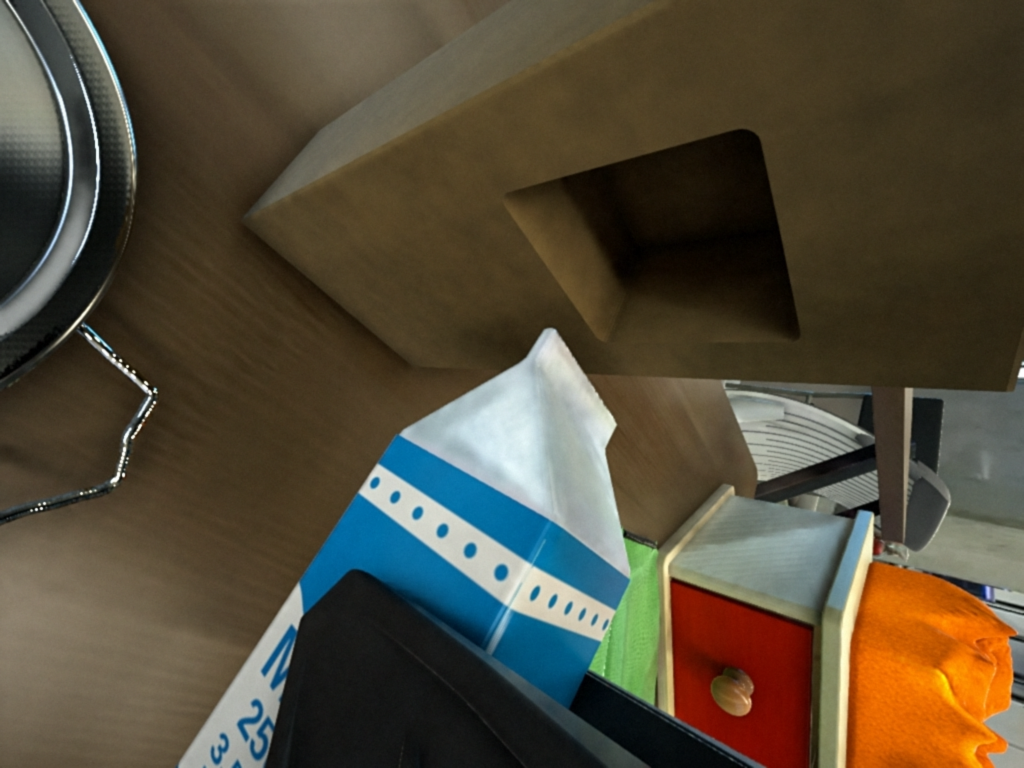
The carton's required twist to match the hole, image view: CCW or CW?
CCW
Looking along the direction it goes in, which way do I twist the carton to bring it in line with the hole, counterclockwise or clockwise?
Twist it 7° counterclockwise.
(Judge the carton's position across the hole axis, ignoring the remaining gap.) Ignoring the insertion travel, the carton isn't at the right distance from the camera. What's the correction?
Bring it closer to the camera.
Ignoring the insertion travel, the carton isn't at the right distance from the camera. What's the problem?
It's too far from the camera.
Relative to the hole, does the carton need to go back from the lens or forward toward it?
Forward toward the lens, 27 mm.
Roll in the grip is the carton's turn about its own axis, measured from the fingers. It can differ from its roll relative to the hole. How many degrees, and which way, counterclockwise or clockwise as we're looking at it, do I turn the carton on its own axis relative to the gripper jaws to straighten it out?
7 degrees counterclockwise
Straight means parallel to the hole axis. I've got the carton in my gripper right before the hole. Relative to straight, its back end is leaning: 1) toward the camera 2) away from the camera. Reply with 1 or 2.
2
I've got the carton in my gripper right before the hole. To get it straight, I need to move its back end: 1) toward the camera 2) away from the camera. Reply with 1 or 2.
1
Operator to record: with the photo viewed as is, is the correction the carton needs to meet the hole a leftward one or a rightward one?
Rightward
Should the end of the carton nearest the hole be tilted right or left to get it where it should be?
left
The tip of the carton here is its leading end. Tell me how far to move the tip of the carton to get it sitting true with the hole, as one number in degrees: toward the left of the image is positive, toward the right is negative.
7°
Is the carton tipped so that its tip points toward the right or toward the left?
Its tip points toward the right.
